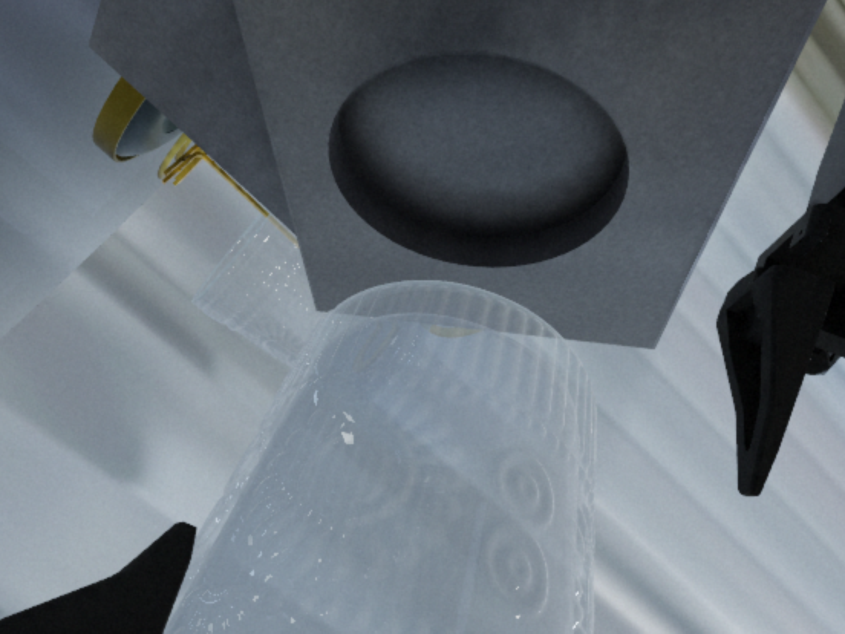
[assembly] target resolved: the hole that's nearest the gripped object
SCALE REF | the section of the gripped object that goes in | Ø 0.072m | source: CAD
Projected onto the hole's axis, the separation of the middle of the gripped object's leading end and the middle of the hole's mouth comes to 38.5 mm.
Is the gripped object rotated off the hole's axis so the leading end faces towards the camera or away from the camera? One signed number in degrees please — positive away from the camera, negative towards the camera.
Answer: 12
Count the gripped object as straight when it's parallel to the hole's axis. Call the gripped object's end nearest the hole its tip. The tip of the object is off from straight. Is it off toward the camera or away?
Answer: away
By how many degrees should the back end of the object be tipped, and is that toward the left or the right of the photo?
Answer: 6°, toward the right.
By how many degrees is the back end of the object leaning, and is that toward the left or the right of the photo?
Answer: 6°, toward the left.
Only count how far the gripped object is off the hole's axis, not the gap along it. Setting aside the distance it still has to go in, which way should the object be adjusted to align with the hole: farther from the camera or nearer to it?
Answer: Nearer
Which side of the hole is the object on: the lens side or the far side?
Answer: the far side
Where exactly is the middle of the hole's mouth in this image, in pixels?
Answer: (476, 177)
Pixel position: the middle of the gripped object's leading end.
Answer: (451, 377)
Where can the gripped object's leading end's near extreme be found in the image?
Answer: (469, 280)
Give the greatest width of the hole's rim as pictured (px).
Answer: 302 px
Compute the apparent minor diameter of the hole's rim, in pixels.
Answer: 212 px
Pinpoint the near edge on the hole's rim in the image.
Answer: (493, 53)
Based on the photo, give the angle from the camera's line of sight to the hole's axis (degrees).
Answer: 46 degrees
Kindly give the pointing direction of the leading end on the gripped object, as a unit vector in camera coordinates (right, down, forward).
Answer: [0.19, -0.64, 0.74]
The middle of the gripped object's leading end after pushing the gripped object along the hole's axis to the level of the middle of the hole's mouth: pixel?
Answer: (469, 255)
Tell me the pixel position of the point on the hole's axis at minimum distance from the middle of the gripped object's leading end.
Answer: (456, 308)
